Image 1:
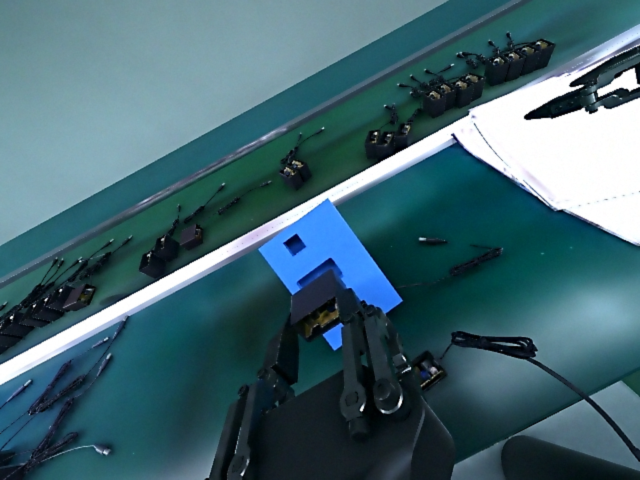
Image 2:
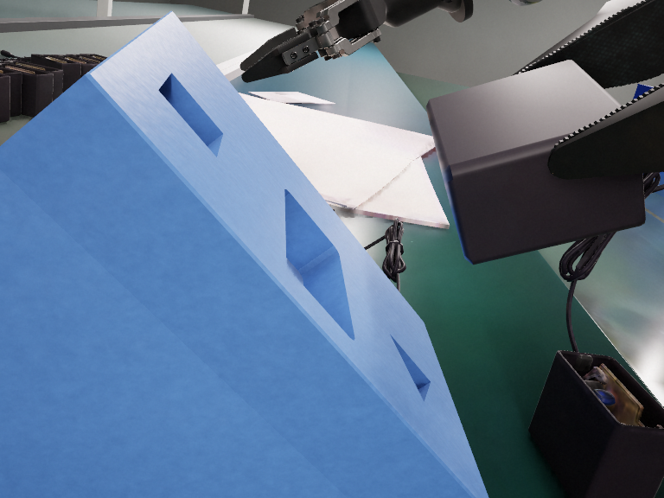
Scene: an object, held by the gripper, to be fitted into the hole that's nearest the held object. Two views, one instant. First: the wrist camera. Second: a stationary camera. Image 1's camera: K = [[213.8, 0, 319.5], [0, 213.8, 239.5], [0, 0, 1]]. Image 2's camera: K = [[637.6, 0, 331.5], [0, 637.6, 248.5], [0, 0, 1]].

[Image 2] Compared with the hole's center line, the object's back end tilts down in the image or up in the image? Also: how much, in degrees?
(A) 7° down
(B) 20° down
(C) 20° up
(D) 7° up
B

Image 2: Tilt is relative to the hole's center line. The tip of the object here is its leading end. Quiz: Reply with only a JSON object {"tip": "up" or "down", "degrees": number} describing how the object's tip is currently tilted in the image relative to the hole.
{"tip": "up", "degrees": 20}

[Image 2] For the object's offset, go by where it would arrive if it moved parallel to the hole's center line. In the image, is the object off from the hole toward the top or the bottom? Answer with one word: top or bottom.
bottom

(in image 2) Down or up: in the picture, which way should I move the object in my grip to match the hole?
up

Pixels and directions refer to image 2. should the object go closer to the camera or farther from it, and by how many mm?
farther from the camera, 3 mm

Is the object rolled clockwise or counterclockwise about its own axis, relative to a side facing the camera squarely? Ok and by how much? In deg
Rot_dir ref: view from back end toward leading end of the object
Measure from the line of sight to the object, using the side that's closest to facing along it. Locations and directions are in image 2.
counterclockwise, 26°

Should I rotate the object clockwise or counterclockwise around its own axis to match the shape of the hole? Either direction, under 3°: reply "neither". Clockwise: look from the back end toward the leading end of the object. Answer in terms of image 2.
neither

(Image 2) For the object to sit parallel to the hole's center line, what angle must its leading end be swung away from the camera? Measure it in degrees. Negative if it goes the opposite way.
1

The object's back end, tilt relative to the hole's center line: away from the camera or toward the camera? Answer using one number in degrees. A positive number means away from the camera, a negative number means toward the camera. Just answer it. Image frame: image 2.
1
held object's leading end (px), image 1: (318, 290)
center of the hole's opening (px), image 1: (320, 279)
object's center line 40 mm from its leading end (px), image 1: (323, 319)
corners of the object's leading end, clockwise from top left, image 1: (290, 295), (331, 267), (346, 285), (306, 311)
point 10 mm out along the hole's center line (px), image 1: (320, 281)
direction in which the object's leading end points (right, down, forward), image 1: [-0.11, -0.37, 0.92]
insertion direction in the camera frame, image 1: [-0.02, -0.04, 1.00]
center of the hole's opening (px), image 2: (316, 257)
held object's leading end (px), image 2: (443, 176)
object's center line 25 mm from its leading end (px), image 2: (542, 150)
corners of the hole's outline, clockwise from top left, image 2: (284, 186), (338, 251), (356, 344), (286, 266)
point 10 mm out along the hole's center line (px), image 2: (346, 237)
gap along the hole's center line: 40 mm
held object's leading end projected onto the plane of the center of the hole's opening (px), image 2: (317, 262)
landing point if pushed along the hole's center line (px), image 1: (318, 280)
